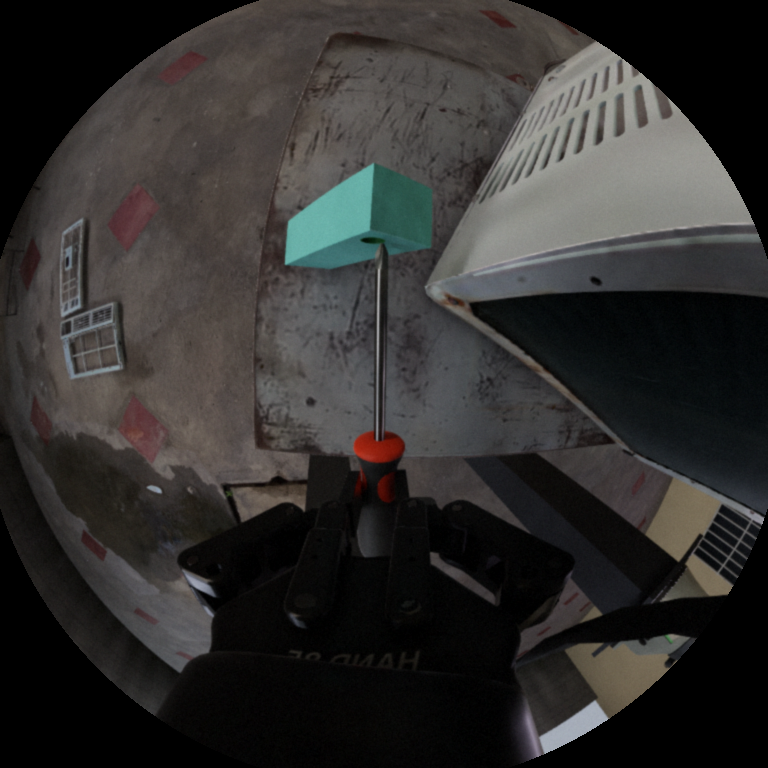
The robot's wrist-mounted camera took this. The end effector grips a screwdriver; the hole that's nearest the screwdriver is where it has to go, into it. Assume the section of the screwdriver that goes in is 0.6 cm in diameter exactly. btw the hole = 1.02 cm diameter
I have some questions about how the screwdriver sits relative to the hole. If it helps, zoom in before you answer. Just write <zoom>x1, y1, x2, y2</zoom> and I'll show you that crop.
<zoom>320, 220, 420, 320</zoom>
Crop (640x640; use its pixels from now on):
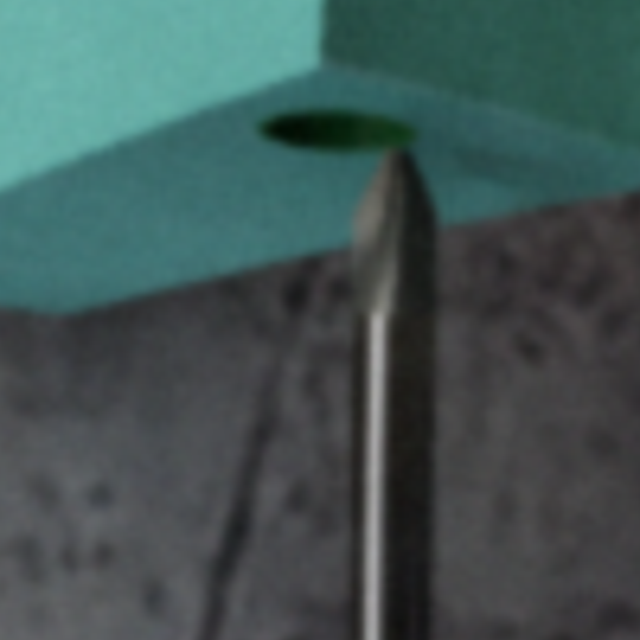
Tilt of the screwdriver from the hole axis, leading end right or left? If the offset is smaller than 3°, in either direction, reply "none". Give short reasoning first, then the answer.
Leading end at (397, 150)
30 mm back along its center line: (390, 570)
If it were straight, that would be at (378, 571)
The difference has a component of 13.4 px right
At about 14.4 px/mm, that's 13.4 / 14.4 = 0.9 mm
Its rear end leans asin(0.9 / 30) = 2° that way, so its leading end points left
Answer: none
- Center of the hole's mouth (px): (337, 132)
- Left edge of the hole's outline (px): (263, 129)
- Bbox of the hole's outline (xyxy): [264, 112, 411, 150]
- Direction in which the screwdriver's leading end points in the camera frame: [0.02, -0.94, -0.35]
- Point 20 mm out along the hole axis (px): (323, 409)
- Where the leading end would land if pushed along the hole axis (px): (398, 135)
